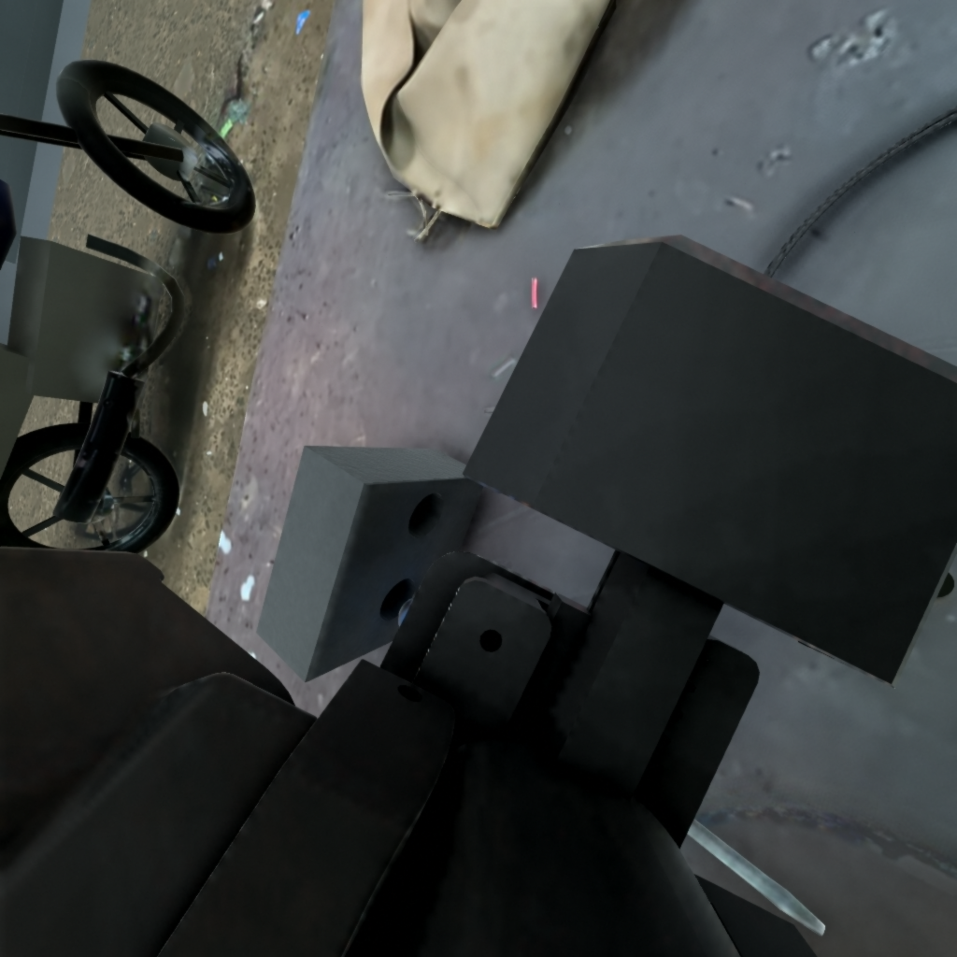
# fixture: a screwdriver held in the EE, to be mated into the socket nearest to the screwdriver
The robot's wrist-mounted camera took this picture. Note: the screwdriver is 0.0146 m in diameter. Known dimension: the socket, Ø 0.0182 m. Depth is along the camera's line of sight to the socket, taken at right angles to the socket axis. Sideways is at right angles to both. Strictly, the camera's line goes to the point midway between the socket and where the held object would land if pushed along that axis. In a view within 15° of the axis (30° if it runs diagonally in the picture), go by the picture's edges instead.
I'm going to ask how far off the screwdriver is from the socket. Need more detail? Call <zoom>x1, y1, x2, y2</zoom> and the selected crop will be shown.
<zoom>340, 560, 440, 660</zoom>
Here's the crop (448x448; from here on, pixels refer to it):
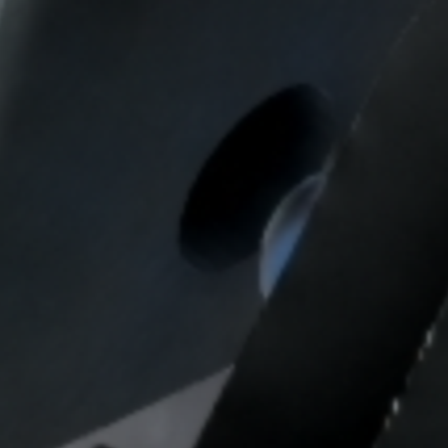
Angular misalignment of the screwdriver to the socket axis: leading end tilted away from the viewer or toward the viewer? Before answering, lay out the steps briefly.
Leading end at (298, 216)
10 mm back along its center line: (380, 281)
If it were straight, that would be at (384, 282)
The difference has a component of 3.5 px toward the viewer
At about 5.08 px/mm, that's 3.5 / 5.08 = 0.7 mm
Its tail end leans asin(0.7 / 10) = 4° that way, so its leading end points away from the viewer
Answer: away
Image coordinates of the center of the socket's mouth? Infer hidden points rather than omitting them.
(259, 178)
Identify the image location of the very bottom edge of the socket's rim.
(190, 269)
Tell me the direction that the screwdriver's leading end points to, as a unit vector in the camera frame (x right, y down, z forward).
[-0.75, -0.39, 0.53]
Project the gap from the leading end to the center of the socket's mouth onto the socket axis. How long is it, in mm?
5.2 mm
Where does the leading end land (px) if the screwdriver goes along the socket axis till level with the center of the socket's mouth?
(255, 183)
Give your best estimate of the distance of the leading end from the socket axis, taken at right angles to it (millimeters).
0.5
